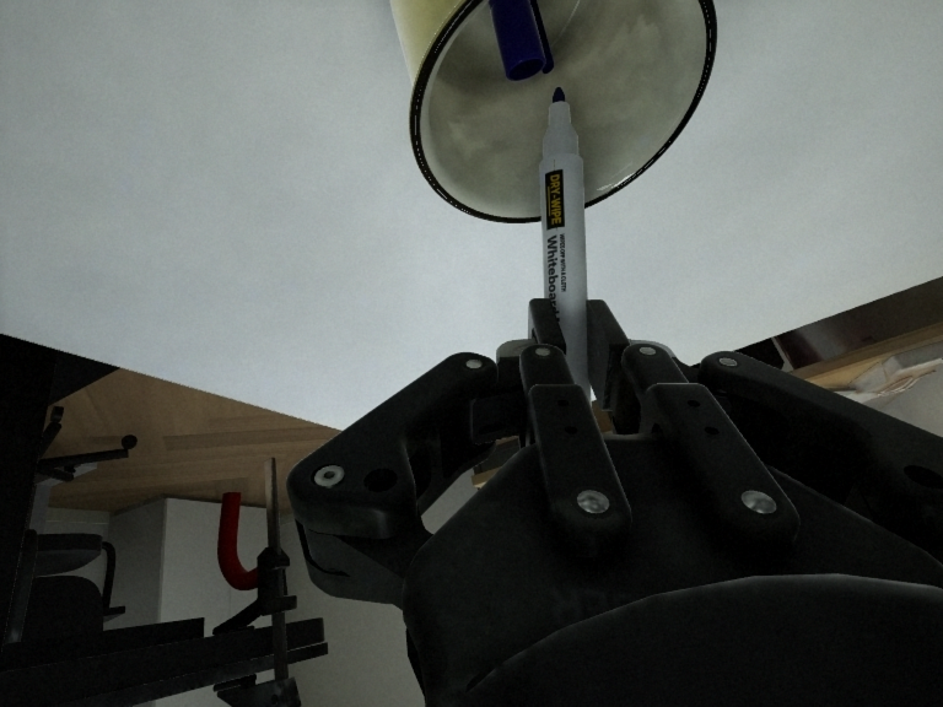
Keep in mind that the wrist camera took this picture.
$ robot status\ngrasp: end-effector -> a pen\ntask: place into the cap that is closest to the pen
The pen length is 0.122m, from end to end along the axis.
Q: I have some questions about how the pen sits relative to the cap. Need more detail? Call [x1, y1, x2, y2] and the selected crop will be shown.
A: [450, 0, 650, 200]
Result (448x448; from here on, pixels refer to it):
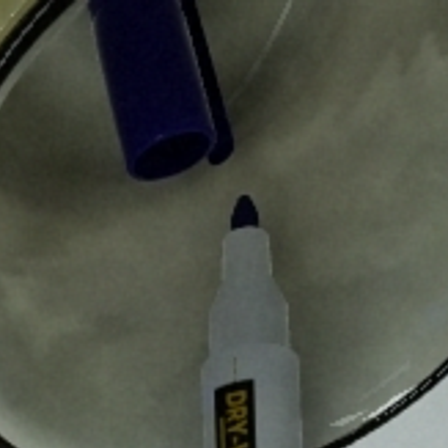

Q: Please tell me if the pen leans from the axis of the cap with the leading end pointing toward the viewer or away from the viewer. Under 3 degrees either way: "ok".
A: Away

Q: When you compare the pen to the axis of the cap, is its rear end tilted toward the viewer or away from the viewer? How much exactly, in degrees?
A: 12 degrees toward

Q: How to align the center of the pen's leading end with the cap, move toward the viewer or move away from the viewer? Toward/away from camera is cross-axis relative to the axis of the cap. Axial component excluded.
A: Away

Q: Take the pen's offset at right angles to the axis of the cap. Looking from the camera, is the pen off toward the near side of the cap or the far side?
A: Near side

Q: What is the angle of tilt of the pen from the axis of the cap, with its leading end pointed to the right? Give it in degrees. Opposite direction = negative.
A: +11

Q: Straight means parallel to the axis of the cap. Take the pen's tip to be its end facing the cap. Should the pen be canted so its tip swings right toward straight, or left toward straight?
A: Left

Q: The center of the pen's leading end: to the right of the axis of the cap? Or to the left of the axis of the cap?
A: Right

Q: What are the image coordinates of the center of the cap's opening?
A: (171, 155)

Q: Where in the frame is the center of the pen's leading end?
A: (243, 195)

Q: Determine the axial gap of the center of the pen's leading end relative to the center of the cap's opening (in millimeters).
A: 13.3

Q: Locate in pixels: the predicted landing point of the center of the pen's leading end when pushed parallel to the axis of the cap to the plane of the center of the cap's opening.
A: (222, 113)

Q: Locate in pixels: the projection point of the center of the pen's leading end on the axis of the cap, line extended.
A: (191, 233)

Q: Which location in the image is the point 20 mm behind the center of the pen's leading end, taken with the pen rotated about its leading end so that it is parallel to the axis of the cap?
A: (275, 318)
